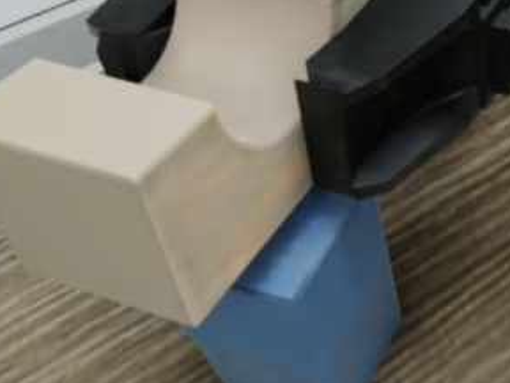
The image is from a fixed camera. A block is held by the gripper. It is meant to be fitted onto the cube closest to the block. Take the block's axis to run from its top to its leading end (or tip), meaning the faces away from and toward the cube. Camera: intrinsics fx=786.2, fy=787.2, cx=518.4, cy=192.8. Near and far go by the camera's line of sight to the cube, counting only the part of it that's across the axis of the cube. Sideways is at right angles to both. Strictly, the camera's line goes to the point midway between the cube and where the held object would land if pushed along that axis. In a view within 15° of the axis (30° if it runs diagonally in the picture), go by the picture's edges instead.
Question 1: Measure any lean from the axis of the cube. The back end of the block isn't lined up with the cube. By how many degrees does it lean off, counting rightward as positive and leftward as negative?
+5°
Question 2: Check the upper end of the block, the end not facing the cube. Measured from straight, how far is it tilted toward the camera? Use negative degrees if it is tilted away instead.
-7°
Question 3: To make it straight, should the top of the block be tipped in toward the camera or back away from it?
It should be tipped 7 degrees in toward the camera.
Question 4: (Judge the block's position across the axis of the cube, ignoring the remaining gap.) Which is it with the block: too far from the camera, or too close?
Too far from the camera, 5.7 mm.
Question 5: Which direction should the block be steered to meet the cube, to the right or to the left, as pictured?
It should be steered to the right.
